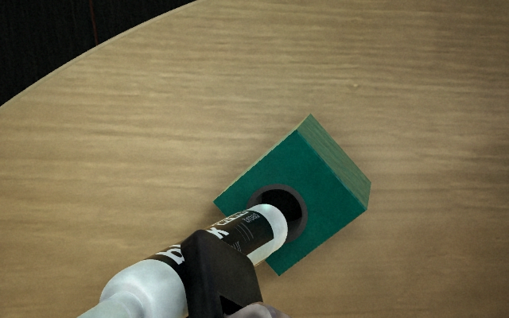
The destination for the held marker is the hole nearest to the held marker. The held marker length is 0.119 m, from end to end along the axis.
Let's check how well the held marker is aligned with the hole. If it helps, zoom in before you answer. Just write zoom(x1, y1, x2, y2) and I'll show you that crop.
zoom(190, 160, 330, 300)
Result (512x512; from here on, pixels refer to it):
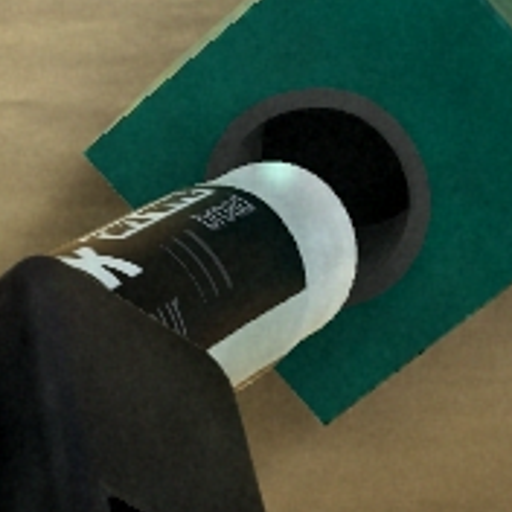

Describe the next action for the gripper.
Tilt the held marker's back end 5.6° right and 9.2° toward the bottom of the picture, pivoting on its leading end. Shift the held marker 2.3 mm right and 2.2 mm toward the top of the picture. Then guide it straight in.
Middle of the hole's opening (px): (312,197)
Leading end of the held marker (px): (269,249)
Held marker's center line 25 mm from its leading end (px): (181,302)
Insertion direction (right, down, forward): [0.24, -0.24, 0.94]
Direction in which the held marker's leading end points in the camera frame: [0.33, -0.07, 0.94]
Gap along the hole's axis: 9.8 mm
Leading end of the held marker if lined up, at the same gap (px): (292,230)
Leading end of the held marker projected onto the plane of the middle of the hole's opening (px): (290,216)
